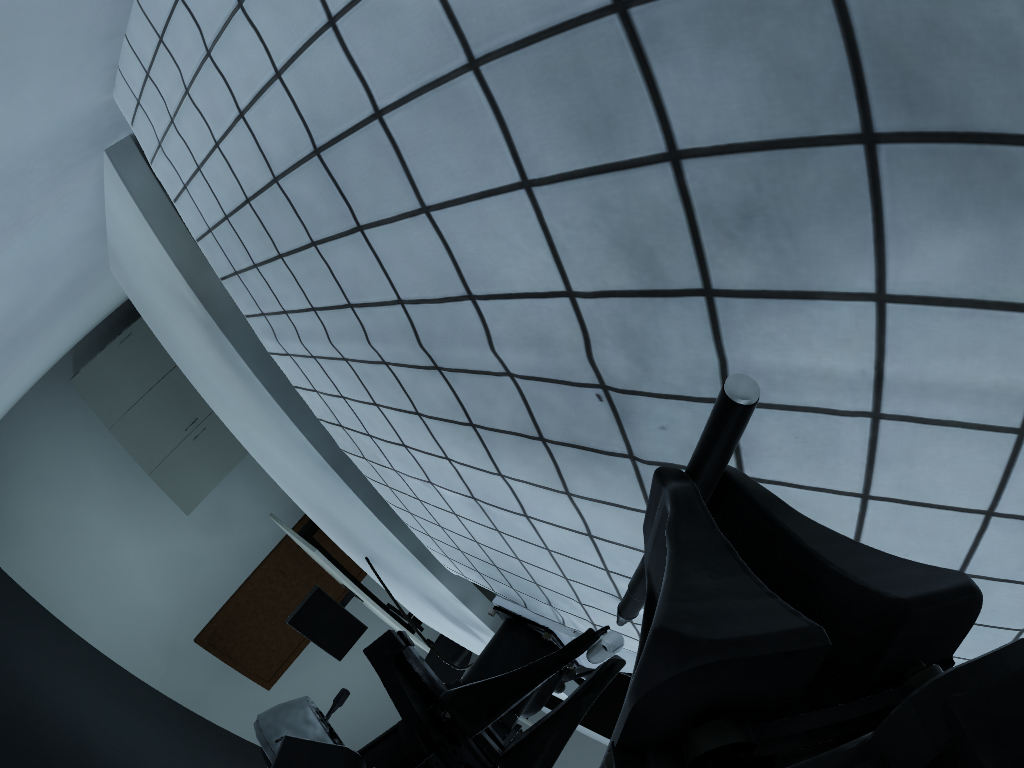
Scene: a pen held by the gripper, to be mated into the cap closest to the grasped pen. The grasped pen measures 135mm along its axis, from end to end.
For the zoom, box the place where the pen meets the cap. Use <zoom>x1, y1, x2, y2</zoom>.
<zoom>560, 580, 670, 690</zoom>
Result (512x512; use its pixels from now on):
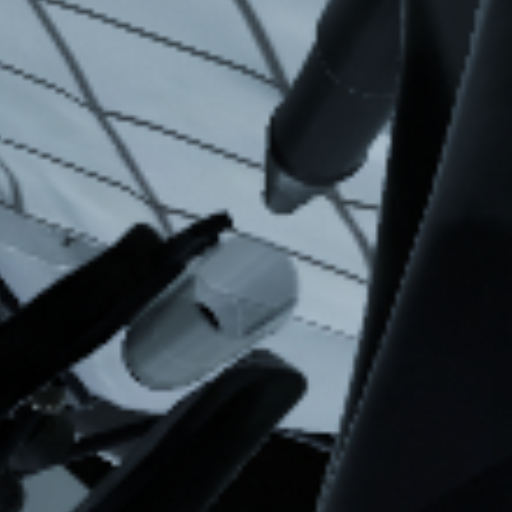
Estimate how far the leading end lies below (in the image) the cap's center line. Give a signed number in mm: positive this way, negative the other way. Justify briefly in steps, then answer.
Leading end at (281, 198), cap at (245, 287)
Gap along the axis ≈ 4.3 mm
Pushed straight in, it lands at (271, 207)
Its miss has a component of 78.7 px up in the image
Scale that way ≈ 10.78 px/mm
Offset = 78.7 / 10.78 = 7.3 mm
Answer: -7.3
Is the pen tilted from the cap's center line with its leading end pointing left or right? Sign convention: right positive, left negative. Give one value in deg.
0
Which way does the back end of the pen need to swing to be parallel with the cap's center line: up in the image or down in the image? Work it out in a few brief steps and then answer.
Leading end at (281, 198)
30 mm back along its center line: (356, 73)
If it were straight, that would be at (365, 120)
The difference has a component of 48.4 px up in the image
At about 12.5 px/mm, that's 48.4 / 12.5 = 3.9 mm
Its back end leans asin(3.9 / 30) = 7° that way, so its leading end points down in the image
Answer: down
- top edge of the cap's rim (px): (242, 238)
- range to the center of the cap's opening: 21.5 cm
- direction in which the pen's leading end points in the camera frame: [-0.01, 0.71, 0.70]
